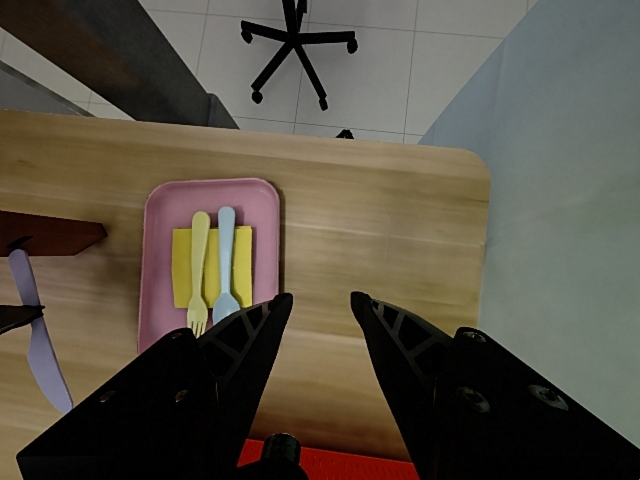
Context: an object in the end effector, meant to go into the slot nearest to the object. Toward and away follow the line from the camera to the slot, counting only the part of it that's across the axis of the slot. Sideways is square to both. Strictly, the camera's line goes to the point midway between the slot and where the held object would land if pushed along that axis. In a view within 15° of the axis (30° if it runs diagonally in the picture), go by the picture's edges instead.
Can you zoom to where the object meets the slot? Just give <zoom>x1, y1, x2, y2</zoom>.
<zoom>0, 230, 100, 330</zoom>
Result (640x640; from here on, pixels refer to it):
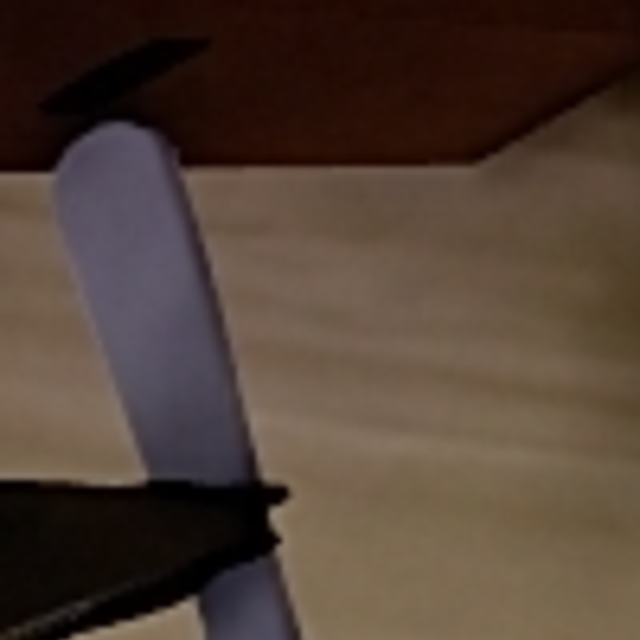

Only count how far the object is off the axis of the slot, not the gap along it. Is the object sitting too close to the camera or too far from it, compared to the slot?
Too far

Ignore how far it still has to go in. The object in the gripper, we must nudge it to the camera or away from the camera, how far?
To the camera, 13.8 mm.

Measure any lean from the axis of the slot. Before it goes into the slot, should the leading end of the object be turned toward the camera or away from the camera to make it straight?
toward

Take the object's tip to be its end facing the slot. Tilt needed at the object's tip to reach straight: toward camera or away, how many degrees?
Toward, 5°

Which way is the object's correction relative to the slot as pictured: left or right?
Right

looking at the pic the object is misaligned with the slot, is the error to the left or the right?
to the left

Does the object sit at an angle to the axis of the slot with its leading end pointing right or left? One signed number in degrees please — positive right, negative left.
5

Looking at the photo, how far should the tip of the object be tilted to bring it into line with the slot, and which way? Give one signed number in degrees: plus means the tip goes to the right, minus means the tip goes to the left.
-5°
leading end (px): (98, 132)
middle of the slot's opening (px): (121, 75)
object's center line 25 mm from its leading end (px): (135, 264)
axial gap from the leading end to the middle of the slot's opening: 2.3 mm
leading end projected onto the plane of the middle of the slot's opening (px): (92, 120)
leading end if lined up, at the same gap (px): (126, 88)
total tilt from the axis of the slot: 6 degrees
